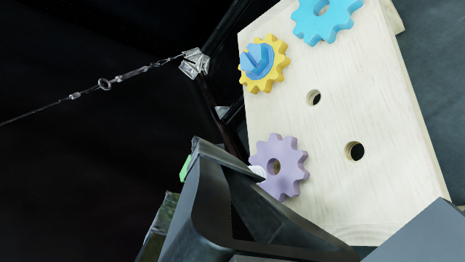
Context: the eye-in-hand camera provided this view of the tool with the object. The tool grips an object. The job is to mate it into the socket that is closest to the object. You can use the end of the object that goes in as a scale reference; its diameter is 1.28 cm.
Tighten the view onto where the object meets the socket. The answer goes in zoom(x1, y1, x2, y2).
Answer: zoom(210, 130, 310, 230)
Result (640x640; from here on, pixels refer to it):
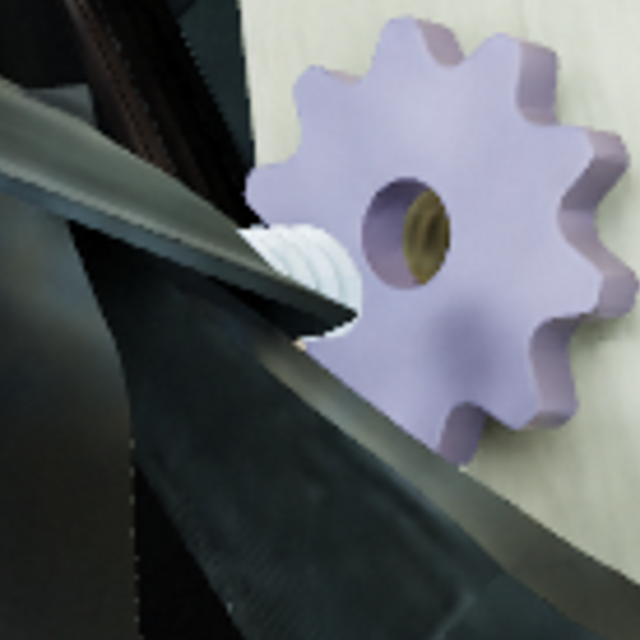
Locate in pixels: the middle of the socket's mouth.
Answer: x=404, y=233
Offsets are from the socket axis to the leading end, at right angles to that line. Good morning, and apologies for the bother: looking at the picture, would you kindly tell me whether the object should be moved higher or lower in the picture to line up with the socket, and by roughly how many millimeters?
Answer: Higher, by 6.6 mm
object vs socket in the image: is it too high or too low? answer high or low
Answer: low
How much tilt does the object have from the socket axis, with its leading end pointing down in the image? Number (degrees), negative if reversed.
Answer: -5
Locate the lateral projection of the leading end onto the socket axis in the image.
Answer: x=292, y=221
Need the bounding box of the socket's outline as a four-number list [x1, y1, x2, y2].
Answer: [360, 178, 449, 289]
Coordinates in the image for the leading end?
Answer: x=328, y=285
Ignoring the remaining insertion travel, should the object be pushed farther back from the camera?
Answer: Yes.
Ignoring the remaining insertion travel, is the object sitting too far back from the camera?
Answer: No.
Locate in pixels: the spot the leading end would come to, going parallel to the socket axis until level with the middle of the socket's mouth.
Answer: x=441, y=293
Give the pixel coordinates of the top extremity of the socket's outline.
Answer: x=407, y=178
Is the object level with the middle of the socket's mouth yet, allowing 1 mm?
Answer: No
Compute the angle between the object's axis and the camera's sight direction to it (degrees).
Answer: 36
